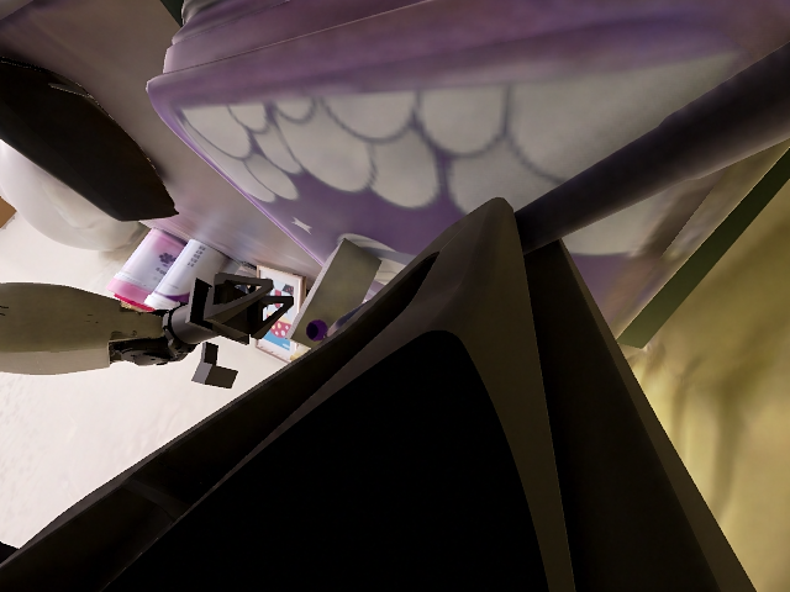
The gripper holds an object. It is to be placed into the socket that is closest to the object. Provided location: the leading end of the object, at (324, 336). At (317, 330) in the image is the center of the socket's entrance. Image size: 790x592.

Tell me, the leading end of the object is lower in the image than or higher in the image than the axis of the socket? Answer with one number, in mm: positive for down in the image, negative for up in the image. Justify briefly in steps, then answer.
Leading end at (324, 336), socket at (317, 330)
Gap along the axis ≈ 1.9 mm
Pushed straight in, it lands at (323, 336)
Its miss has a component of 6.3 px down in the image
Scale that way ≈ 2.35 px/mm
Offset = 6.3 / 2.35 = 2.7 mm
=> 2.7

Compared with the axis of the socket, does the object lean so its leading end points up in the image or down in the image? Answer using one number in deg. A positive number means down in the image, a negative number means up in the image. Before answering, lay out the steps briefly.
Leading end at (324, 336)
50 mm back along its center line: (384, 304)
If it were straight, that would be at (356, 337)
The difference has a component of 33.5 px up in the image
At about 3.58 px/mm, that's 33.5 / 3.58 = 9.4 mm
Its rear end leans asin(9.4 / 50) = 11° that way, so its leading end points down in the image
=> 11

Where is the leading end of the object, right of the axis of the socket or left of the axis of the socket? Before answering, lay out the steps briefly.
Leading end at (324, 336), socket at (317, 330)
Gap along the axis ≈ 1.9 mm
Pushed straight in, it lands at (323, 336)
Its miss has a component of 6.7 px right
Scale that way ≈ 2.38 px/mm
Offset = 6.7 / 2.38 = 2.8 mm
=> Right

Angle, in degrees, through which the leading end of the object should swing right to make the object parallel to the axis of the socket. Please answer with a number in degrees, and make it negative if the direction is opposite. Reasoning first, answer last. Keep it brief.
Leading end at (324, 336)
50 mm back along its center line: (384, 304)
If it were straight, that would be at (356, 337)
The difference has a component of 28.9 px right
At about 3.4 px/mm, that's 28.9 / 3.4 = 8.5 mm
Its rear end leans asin(8.5 / 50) = 10° that way, so its leading end points left
=> 10
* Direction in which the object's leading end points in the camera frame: [-0.54, 0.29, 0.79]
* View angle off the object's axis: 22°
